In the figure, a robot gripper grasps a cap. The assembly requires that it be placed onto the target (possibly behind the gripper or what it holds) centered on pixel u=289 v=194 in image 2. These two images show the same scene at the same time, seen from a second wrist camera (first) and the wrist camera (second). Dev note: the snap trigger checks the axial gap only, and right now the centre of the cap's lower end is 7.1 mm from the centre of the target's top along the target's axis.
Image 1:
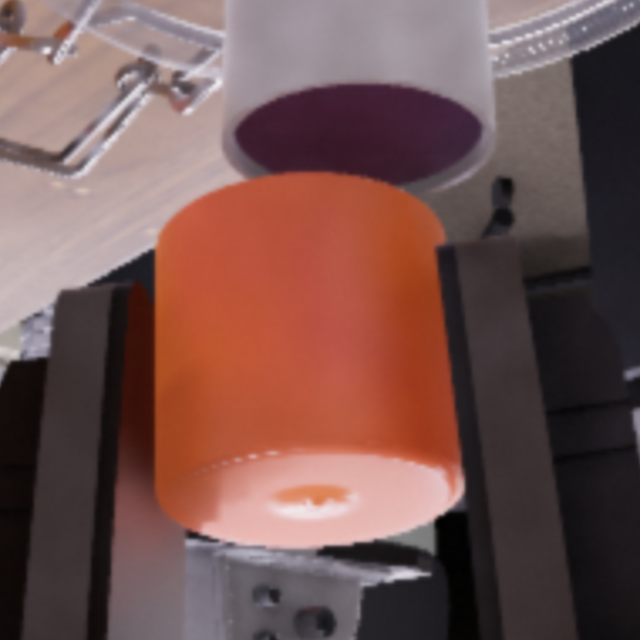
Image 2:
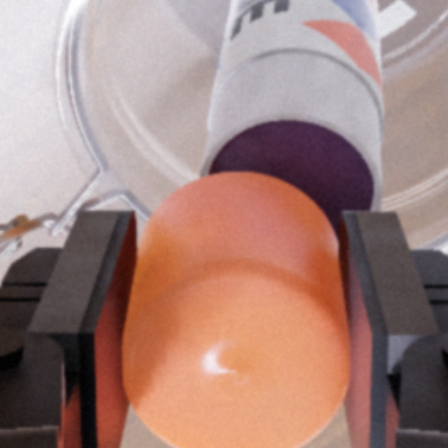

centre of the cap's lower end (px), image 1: (300, 252)
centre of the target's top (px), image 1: (358, 147)
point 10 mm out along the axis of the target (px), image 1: (360, 249)
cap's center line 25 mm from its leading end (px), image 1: (313, 505)
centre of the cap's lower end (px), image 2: (238, 264)
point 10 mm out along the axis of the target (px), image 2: (286, 237)
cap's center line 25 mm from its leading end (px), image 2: (235, 371)
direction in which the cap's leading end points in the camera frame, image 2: [0.01, -0.30, 0.96]
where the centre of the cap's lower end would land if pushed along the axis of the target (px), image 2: (242, 234)
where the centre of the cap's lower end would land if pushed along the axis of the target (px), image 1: (300, 184)
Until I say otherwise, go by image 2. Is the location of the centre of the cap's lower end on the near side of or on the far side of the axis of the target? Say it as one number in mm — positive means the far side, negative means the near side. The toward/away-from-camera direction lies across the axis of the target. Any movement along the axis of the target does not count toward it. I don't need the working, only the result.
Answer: 7
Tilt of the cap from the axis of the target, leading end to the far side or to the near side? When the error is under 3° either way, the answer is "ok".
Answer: far side
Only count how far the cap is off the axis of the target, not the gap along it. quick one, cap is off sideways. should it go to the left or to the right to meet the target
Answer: to the right
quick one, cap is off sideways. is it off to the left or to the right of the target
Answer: to the left
